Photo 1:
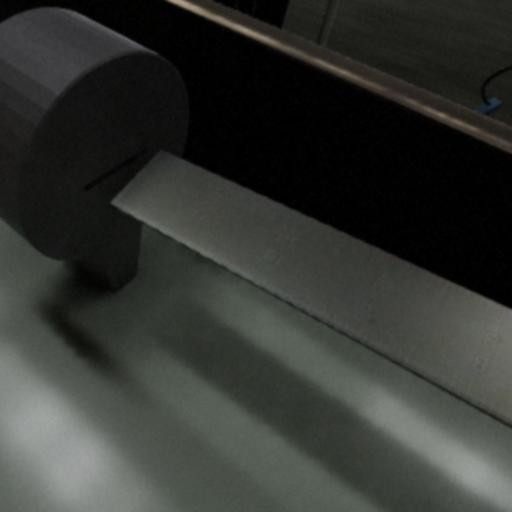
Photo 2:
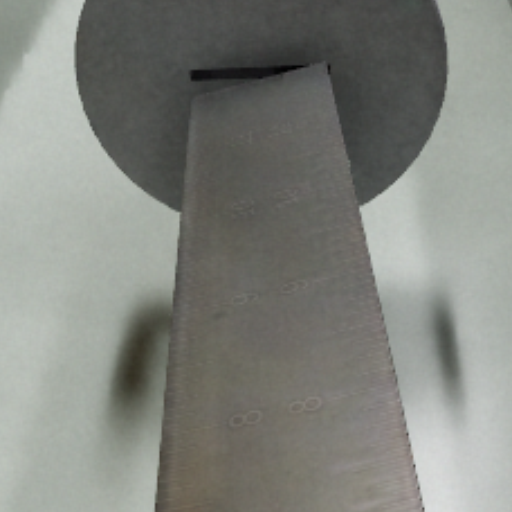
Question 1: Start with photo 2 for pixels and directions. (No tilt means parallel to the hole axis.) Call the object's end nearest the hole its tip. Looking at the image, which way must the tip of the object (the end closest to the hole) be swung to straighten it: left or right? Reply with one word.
right
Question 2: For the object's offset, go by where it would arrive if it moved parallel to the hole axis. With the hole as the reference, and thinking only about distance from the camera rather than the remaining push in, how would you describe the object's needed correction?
Further from the camera
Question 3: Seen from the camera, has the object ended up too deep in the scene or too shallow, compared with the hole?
Too shallow
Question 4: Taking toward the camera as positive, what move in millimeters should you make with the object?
-2.1 mm
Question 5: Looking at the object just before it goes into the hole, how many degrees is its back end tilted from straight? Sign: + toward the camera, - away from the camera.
+5°
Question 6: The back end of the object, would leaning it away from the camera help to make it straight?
Yes
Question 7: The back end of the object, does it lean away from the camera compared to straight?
No
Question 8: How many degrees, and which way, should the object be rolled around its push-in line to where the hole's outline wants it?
11° clockwise.
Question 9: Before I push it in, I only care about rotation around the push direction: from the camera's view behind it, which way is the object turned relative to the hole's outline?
Counterclockwise
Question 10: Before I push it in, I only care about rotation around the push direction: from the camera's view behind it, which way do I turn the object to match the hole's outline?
Clockwise
